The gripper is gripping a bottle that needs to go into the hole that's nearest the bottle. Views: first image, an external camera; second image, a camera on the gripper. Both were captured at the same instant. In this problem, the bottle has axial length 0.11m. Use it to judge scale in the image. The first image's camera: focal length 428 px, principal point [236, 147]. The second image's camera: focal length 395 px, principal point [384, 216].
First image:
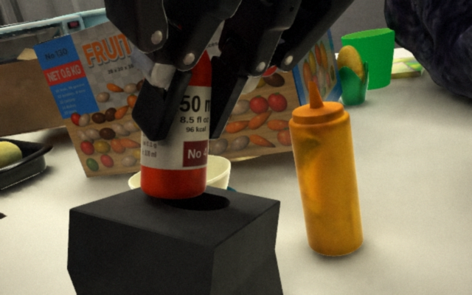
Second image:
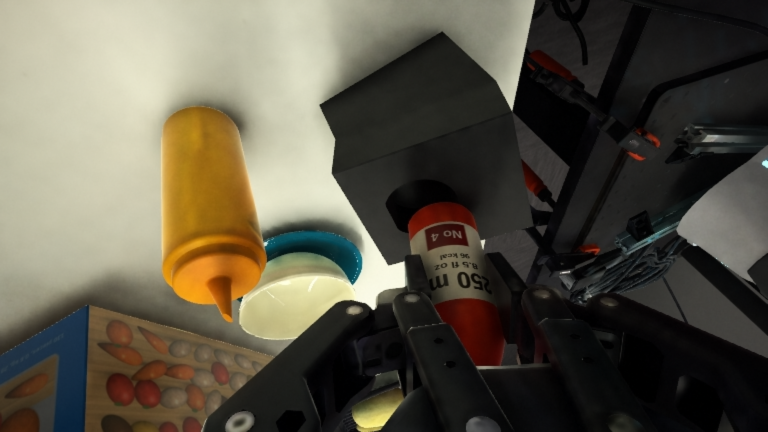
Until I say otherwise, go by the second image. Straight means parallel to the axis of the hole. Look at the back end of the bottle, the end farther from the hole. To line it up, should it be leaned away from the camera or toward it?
Toward it

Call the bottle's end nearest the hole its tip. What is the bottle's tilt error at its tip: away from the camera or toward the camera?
The tip is off by 3° toward the camera.

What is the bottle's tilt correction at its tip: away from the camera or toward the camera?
The tip needs 3° away from the camera.

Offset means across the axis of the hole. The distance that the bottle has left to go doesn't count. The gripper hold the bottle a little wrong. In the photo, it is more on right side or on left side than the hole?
Right side

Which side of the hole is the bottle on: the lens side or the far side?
the far side

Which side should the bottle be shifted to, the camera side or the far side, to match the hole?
The camera side, 8.2 mm.
